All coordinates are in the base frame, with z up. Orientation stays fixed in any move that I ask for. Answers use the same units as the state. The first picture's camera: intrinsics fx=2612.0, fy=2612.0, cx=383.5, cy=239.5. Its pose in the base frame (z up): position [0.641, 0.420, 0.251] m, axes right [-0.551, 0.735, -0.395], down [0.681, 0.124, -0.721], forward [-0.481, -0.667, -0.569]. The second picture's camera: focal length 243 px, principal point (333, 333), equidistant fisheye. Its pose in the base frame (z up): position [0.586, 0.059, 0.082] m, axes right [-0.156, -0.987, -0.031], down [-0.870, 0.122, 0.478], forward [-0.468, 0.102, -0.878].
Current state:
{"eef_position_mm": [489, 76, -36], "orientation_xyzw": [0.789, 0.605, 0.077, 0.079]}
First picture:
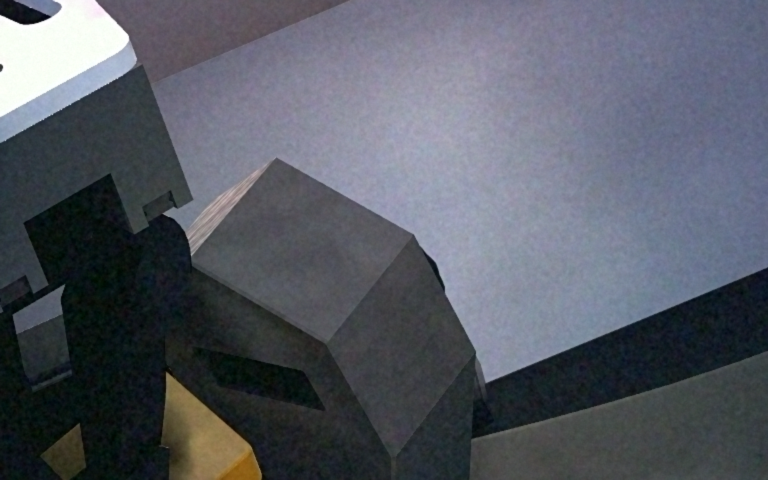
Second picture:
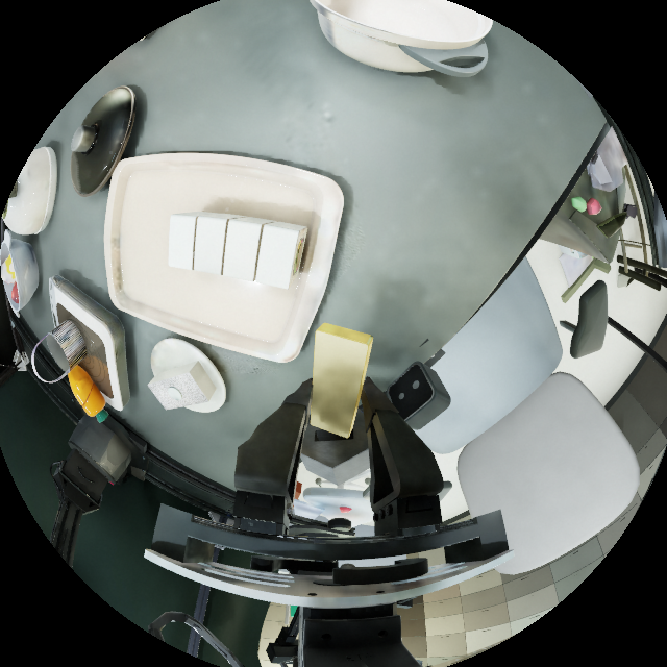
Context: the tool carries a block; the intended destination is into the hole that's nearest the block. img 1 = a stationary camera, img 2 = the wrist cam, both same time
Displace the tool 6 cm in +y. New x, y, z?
[489, 136, -36]
